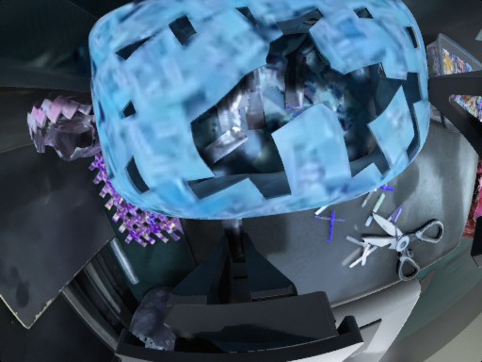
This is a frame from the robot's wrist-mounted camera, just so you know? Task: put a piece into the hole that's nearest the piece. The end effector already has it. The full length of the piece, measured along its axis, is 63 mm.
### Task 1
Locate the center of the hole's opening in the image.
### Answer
(243, 277)
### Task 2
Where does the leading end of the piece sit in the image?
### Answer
(240, 262)
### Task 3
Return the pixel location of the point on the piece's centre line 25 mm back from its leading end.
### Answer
(237, 246)
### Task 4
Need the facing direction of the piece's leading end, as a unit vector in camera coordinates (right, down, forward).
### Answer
[0.10, 0.80, 0.59]
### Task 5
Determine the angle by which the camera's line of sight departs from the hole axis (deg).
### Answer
47
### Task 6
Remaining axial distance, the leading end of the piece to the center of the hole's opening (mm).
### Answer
8.7 mm
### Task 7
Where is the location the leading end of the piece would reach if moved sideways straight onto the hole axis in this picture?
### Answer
(241, 270)
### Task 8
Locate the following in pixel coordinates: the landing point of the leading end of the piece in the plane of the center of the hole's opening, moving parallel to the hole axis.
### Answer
(242, 269)
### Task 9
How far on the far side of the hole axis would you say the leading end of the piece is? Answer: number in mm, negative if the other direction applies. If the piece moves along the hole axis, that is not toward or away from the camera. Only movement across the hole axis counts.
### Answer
+10.3
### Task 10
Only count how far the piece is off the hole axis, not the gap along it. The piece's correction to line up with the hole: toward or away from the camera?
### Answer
Toward
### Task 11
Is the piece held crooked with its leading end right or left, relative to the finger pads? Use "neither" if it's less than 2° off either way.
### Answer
neither
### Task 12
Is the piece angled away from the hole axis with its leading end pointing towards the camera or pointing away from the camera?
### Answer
Away
